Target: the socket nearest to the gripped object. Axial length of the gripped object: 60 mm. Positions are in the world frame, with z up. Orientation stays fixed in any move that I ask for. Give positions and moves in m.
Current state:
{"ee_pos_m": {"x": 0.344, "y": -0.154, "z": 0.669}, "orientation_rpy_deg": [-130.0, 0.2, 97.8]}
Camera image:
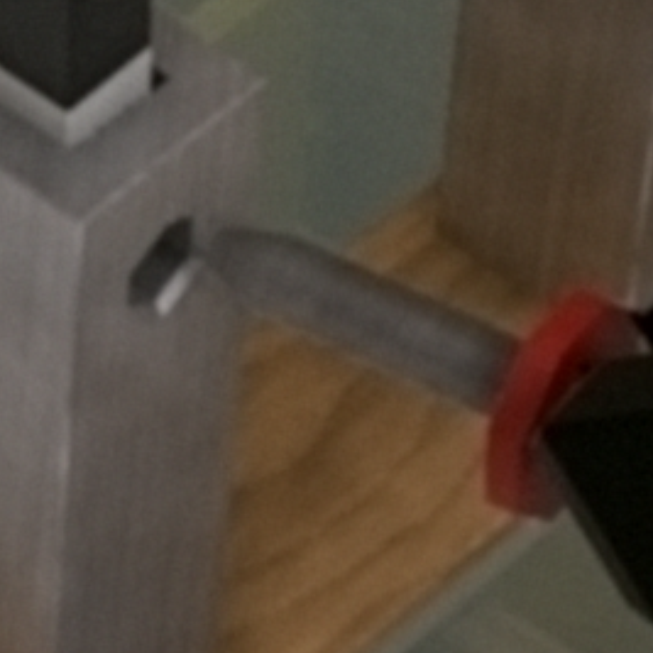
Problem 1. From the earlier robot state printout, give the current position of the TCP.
{"x": 0.344, "y": -0.154, "z": 0.669}

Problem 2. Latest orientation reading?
[-130.0, 0.2, 97.8]
